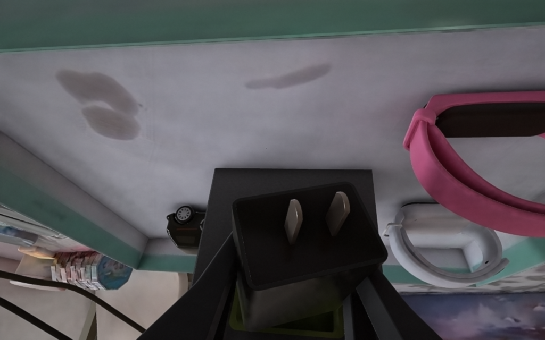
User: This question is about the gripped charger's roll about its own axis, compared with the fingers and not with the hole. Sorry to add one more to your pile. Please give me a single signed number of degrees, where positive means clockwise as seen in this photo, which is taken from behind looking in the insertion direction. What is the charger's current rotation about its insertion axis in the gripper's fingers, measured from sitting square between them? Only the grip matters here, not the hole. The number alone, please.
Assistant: -19
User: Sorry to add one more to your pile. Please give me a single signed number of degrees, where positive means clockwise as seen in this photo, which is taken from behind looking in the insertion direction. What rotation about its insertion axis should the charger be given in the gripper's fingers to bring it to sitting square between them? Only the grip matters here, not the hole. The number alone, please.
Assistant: 19
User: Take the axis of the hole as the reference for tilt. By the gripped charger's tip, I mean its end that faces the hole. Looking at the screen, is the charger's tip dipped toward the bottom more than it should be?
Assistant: Yes
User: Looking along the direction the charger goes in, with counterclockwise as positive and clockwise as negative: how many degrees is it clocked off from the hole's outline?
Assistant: 19°
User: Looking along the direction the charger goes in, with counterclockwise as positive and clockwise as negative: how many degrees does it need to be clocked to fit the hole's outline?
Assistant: -19°
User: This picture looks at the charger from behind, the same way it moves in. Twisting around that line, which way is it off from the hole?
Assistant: Counterclockwise.
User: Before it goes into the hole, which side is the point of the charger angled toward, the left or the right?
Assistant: It's angled toward the left.
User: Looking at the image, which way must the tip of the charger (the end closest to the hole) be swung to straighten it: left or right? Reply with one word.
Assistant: right
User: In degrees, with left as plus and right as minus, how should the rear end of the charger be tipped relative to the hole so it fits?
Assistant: +11°
